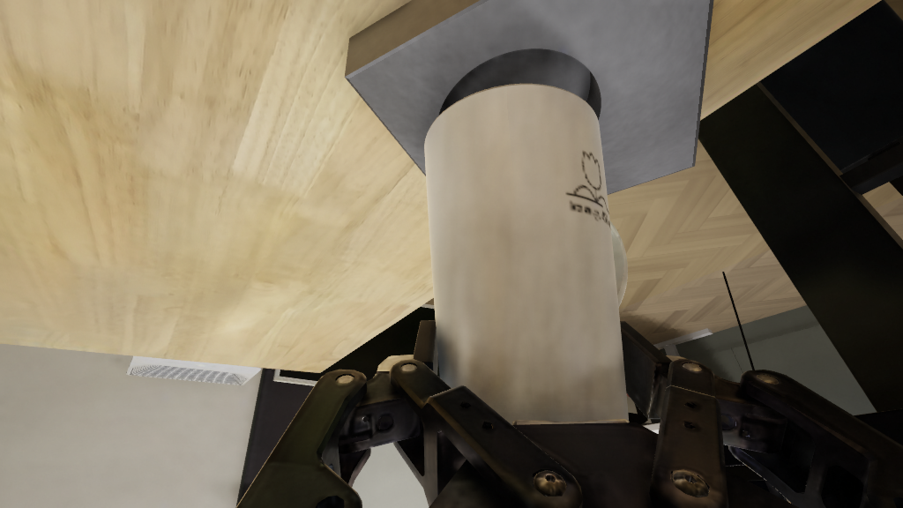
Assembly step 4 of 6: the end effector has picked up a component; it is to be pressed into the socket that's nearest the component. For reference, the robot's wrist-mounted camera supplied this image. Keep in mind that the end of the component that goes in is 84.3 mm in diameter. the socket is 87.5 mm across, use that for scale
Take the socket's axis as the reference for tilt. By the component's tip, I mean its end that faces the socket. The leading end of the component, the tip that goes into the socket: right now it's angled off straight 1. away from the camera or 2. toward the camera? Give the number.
2
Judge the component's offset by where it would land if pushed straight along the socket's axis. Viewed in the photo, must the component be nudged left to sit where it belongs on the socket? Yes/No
No
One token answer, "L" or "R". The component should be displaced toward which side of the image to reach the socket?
R
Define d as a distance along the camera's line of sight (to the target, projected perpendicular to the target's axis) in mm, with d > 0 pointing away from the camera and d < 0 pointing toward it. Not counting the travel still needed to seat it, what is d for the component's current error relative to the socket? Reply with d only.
-8.3
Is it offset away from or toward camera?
Toward
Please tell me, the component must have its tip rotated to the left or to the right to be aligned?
To the left.
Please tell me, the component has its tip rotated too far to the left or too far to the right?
Too far to the right.
